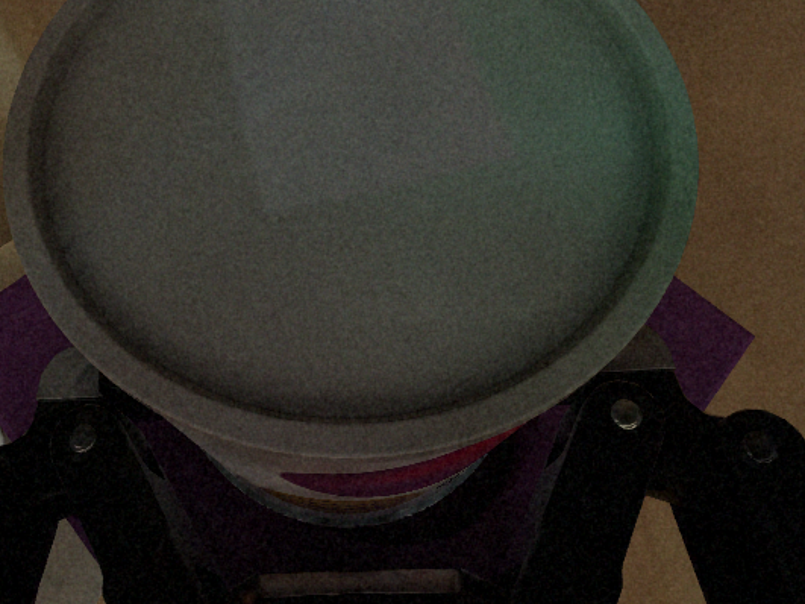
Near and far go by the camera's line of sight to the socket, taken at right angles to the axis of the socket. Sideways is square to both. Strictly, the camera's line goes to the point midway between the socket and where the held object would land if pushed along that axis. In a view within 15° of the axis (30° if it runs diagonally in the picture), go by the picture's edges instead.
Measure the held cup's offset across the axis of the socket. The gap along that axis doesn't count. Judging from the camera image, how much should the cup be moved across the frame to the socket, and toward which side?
11.4 mm toward the right
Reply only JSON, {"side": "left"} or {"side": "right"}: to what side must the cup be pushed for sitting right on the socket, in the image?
{"side": "right"}
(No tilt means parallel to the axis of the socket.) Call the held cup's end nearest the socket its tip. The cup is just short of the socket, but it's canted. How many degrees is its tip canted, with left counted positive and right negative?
-4.2°
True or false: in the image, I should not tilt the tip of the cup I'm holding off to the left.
False
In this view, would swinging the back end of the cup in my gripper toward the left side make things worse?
Yes
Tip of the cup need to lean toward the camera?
Yes
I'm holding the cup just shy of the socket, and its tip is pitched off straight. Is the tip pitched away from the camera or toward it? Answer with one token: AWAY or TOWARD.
AWAY
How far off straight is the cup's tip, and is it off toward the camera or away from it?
6.8°, away from the camera
